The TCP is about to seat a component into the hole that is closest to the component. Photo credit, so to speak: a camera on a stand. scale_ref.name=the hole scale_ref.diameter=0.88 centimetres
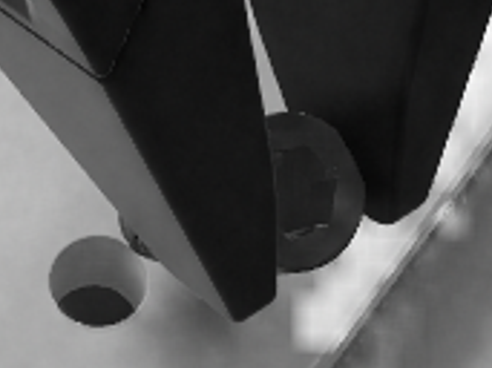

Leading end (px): [160, 218]
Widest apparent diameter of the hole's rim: 96 px
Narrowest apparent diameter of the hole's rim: 88 px
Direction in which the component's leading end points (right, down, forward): [-0.53, 0.10, 0.84]
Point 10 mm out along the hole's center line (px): [103, 243]
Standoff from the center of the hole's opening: 6.3 mm
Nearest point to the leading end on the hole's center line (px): [101, 257]
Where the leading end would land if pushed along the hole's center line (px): [155, 242]
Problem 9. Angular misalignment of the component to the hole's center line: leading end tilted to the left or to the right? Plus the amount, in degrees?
Left, 20°
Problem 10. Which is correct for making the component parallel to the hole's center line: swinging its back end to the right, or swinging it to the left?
Left
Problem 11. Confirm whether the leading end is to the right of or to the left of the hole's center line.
Right
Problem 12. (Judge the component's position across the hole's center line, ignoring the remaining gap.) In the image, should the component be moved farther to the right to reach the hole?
No
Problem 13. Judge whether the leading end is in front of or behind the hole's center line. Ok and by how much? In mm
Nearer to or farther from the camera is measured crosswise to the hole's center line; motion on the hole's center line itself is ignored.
Behind, 4.7 mm
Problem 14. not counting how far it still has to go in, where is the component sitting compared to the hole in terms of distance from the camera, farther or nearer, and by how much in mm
farther, 4.7 mm
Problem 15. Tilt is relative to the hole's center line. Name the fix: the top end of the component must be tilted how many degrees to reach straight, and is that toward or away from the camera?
14 degrees away from the camera
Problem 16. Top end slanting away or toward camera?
toward
